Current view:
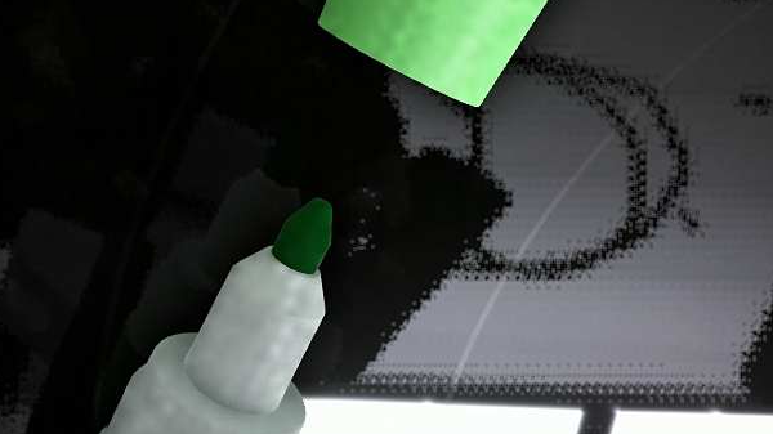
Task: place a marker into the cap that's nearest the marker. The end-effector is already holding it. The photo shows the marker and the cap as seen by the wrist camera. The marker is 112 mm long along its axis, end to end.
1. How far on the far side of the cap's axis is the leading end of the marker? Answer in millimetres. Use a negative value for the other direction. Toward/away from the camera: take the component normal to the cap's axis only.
-1.9
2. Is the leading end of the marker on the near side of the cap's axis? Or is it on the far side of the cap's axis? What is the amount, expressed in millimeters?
near side, 1.9 mm
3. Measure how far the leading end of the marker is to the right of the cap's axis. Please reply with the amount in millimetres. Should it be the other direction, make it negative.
-0.2
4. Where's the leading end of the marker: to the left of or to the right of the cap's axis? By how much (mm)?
left, 0.2 mm
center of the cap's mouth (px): (398, 64)
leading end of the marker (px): (323, 201)
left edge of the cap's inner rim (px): (325, 26)
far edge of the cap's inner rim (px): (400, 60)
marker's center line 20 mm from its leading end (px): (228, 389)
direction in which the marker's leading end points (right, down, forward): [0.44, -0.87, -0.24]
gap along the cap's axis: 13.1 mm
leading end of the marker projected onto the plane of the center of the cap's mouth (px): (395, 64)
